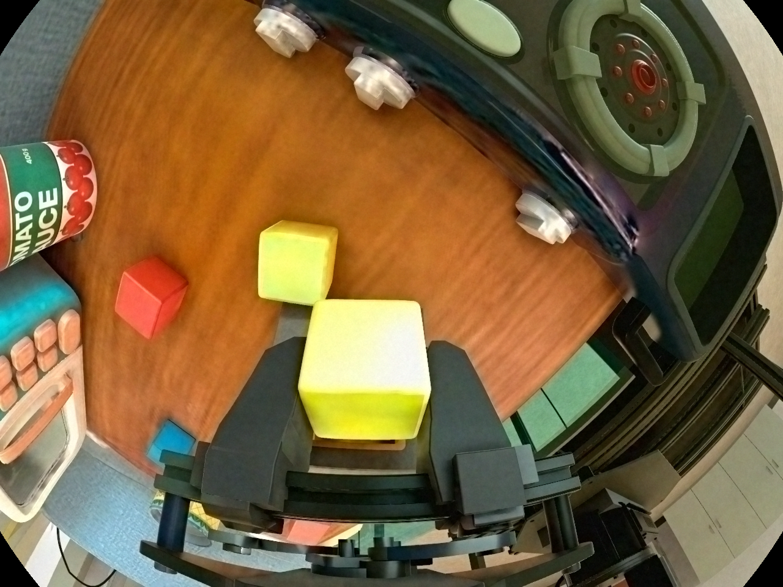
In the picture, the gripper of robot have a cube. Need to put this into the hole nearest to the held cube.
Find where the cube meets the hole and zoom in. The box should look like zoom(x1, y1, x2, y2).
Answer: zoom(310, 320, 510, 520)
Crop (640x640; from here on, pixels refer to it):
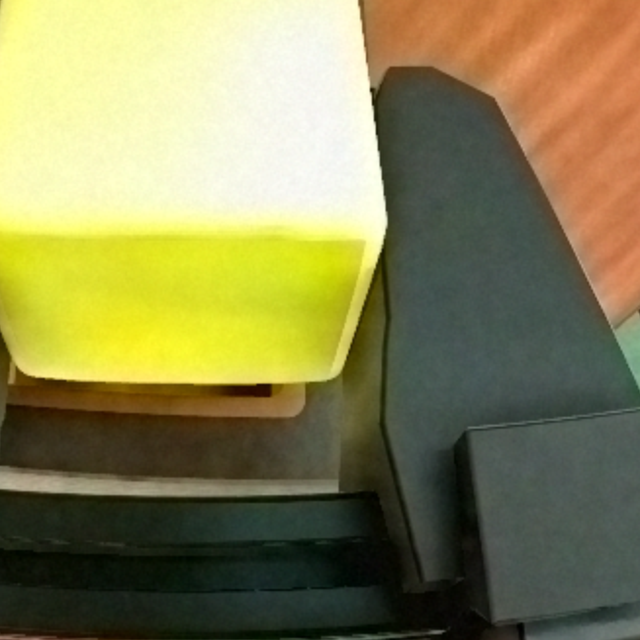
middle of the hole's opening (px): (140, 259)
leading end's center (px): (180, 250)
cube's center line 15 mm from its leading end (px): (177, 166)
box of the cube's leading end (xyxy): [17, 128, 341, 386]
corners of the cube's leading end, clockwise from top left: (46, 128), (320, 131), (341, 386), (17, 383)
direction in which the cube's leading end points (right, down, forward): [-0.04, 0.75, 0.67]
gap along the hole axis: 18.1 mm
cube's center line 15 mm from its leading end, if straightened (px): (180, 186)
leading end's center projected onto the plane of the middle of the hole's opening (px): (181, 307)

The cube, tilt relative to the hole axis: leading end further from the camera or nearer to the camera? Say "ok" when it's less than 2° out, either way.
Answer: nearer

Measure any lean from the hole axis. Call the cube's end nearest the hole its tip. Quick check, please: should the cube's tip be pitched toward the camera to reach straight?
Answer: No

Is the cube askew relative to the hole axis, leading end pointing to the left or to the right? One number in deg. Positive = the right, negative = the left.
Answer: 0

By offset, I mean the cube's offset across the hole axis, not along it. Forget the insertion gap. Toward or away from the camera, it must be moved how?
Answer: Away from the camera

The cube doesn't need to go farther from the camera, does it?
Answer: Yes, it does.

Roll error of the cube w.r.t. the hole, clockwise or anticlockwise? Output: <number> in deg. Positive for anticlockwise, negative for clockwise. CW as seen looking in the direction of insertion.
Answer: 1

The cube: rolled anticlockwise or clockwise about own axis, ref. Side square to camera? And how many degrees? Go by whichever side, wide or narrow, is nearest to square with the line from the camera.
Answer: 3° clockwise

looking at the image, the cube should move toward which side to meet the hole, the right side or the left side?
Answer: the left side
